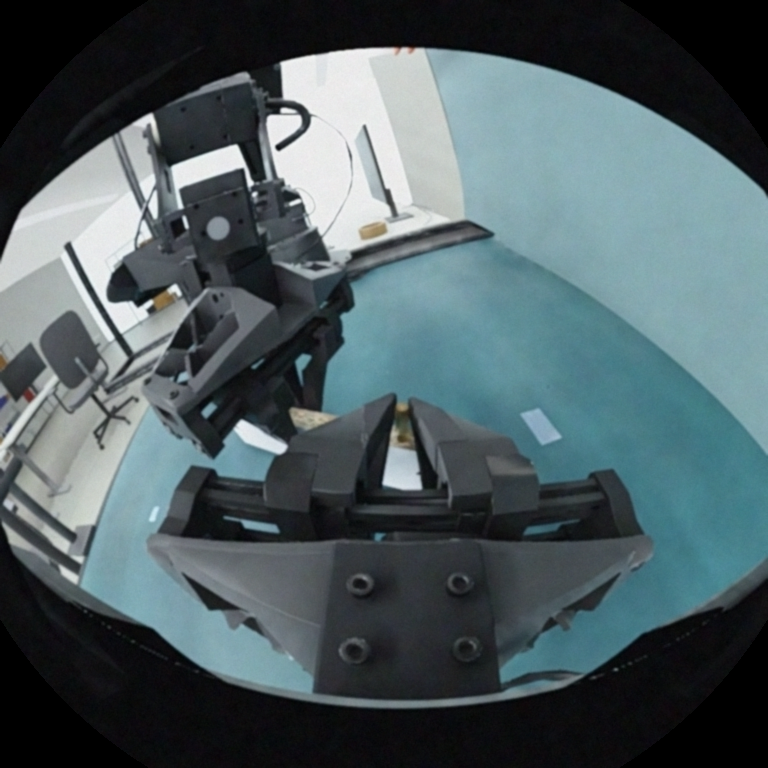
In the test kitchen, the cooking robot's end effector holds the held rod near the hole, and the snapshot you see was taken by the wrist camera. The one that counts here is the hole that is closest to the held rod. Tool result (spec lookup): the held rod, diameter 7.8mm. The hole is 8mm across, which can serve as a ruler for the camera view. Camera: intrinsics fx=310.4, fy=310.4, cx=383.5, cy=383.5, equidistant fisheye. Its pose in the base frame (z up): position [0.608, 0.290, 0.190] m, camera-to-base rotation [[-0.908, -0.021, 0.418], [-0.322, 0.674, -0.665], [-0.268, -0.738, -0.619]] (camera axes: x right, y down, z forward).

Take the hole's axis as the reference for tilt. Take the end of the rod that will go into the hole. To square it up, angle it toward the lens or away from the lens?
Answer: Toward the lens

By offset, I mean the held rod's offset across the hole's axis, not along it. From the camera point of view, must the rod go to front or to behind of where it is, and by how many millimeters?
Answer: To front, 1.8 mm

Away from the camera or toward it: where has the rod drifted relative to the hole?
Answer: Away from it

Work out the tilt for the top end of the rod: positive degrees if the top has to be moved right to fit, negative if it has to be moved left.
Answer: -11°

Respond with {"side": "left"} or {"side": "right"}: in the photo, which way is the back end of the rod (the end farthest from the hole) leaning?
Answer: {"side": "right"}

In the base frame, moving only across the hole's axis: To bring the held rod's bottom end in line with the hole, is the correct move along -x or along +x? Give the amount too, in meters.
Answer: -x, 0.0006 m

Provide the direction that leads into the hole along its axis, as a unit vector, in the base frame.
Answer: [0.00, 0.00, -1.00]

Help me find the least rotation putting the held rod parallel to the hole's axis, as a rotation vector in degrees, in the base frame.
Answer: [6, 17, 0]
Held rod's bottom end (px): x=401, y=430
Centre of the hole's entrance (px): x=403, y=437
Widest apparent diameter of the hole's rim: 14 px
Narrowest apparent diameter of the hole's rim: 10 px
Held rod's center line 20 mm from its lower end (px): x=402, y=411
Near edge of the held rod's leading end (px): x=403, y=436
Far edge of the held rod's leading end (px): x=399, y=425
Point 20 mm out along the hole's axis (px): x=394, y=414
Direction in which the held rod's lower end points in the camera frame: [0.03, 0.63, 0.78]
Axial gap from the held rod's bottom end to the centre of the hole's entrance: 0.0042 m
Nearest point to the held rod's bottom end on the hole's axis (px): x=401, y=433
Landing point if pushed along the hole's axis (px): x=403, y=435
